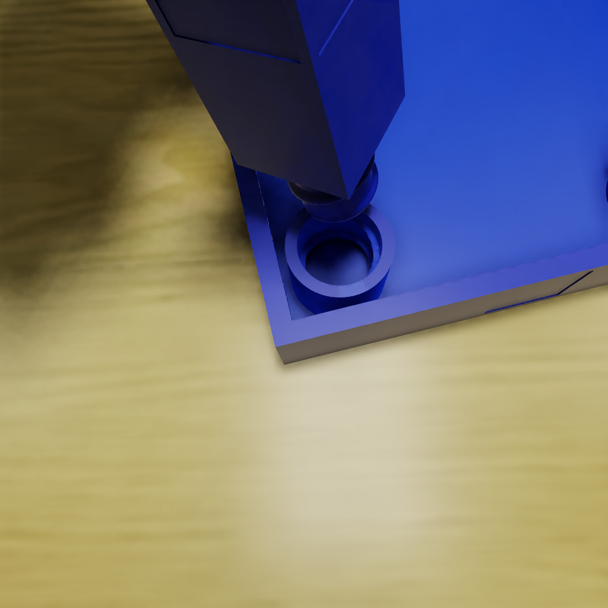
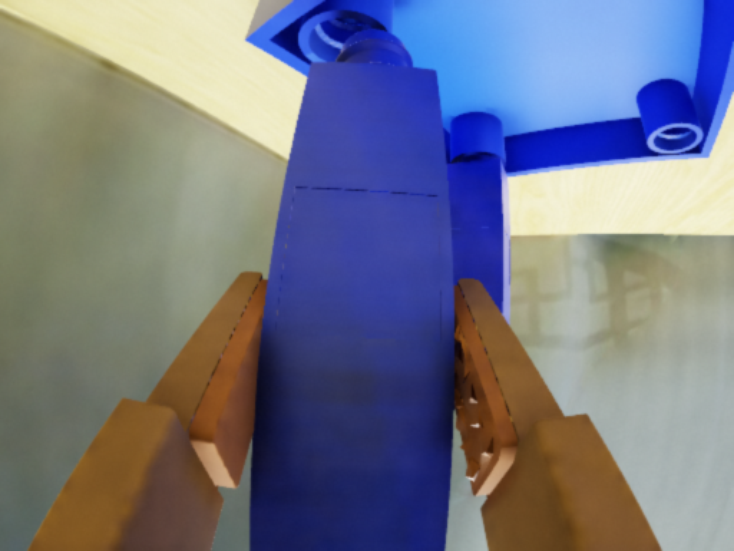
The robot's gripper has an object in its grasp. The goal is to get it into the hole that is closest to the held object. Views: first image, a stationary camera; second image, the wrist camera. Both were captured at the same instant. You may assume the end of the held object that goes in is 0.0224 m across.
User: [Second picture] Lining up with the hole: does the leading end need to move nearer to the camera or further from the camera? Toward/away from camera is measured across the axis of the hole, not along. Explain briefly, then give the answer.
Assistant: The second picture: leading end at (373, 54), hole at (344, 43)
The first picture: leading end at (338, 192), hole at (339, 244)
Let g be the gap along the axis, d the offset away from the second picture's camera, and s the offset to the right in the second picture
s ≈ 9.7 mm
In the second picture it looks 2.4 mm out along the axis: 0.72 g + 0.69 d - 0.04 s = 2.4
In the first picture it looks -1.1 mm across the axis (right is positive): 0.89 d + 0.45 s = -1.1
Solving: g = 9.8 mm, d = -6.1 mm
Answer: further

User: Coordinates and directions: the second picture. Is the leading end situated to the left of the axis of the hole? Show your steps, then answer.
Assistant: Leading end at (373, 54), hole at (344, 43)
Gap along the axis ≈ 9.7 mm
Pushed straight in, it lands at (375, 34)
Its miss has a component of 29.4 px to the right
Scale that way ≈ 3.05 px/mm
Offset = 29.4 / 3.05 = 9.6 mm
Answer: no

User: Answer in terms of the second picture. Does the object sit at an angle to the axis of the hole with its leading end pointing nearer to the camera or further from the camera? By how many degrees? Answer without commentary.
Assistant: 12 degrees further

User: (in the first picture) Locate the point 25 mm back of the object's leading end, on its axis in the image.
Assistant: (320, 131)

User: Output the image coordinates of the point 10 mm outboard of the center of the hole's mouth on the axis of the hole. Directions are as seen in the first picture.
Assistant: (340, 230)

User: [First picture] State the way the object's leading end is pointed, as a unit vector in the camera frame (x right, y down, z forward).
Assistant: [0.23, 0.37, 0.90]

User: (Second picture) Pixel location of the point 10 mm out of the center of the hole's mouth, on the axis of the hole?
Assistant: (341, 64)

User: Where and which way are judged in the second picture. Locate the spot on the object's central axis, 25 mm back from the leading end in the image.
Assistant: (370, 107)

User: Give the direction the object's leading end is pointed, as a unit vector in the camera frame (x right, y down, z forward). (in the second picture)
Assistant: [0.05, -0.94, 0.33]

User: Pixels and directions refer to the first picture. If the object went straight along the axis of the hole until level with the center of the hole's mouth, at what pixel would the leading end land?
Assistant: (337, 208)
